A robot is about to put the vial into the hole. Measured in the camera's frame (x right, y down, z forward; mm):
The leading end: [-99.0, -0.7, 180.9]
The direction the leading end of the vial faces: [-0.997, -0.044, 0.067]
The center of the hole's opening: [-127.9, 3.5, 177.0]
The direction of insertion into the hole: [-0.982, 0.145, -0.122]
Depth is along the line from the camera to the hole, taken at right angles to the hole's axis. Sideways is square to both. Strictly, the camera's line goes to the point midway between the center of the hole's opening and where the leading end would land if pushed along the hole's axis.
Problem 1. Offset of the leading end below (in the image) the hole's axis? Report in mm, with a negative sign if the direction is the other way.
0.1
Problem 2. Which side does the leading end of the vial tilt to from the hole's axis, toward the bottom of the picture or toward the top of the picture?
Up
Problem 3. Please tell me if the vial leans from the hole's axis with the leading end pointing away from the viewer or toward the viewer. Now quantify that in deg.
11.8° away
